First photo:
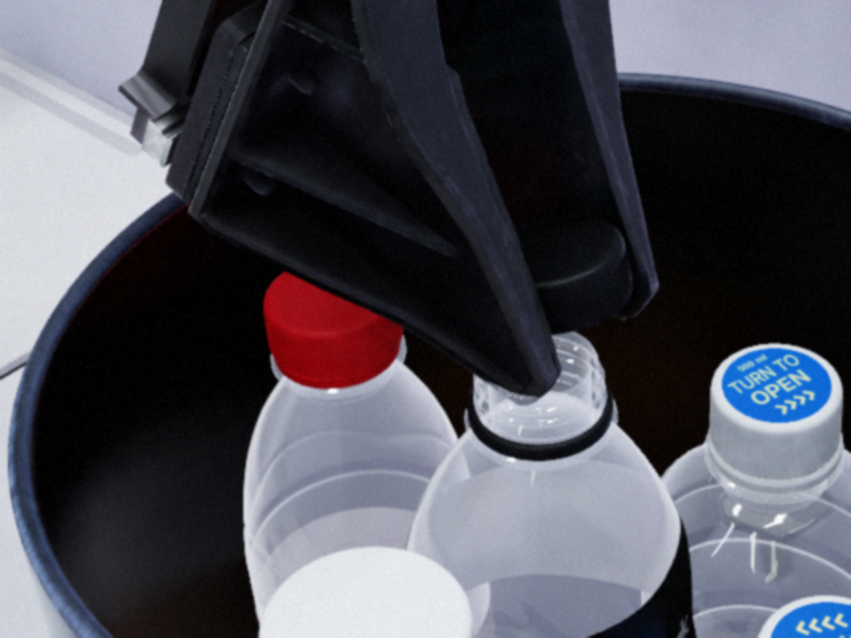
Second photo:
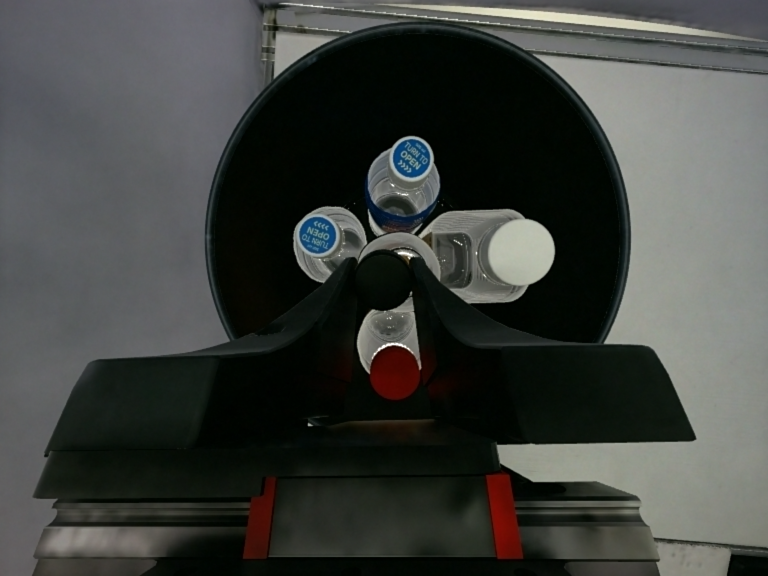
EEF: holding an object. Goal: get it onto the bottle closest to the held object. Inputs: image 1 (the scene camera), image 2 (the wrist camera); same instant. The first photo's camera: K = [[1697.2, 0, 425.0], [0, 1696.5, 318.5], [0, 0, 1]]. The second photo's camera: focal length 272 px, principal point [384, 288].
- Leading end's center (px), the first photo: [560, 296]
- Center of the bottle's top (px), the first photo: [538, 361]
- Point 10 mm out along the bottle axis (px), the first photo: [536, 323]
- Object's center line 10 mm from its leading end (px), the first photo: [552, 255]
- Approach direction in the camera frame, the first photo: [0.07, 0.78, 0.62]
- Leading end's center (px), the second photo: [383, 277]
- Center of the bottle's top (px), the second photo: [403, 273]
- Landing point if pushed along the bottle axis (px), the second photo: [383, 277]
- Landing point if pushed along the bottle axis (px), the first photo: [561, 329]
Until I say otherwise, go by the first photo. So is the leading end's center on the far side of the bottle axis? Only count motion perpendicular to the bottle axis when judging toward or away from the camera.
Yes
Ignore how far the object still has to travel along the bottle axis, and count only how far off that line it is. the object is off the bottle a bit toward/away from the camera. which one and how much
away, 10.1 mm
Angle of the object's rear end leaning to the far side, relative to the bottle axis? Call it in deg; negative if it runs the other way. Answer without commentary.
8
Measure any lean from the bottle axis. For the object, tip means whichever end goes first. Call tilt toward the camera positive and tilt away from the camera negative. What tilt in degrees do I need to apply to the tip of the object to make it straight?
-8°
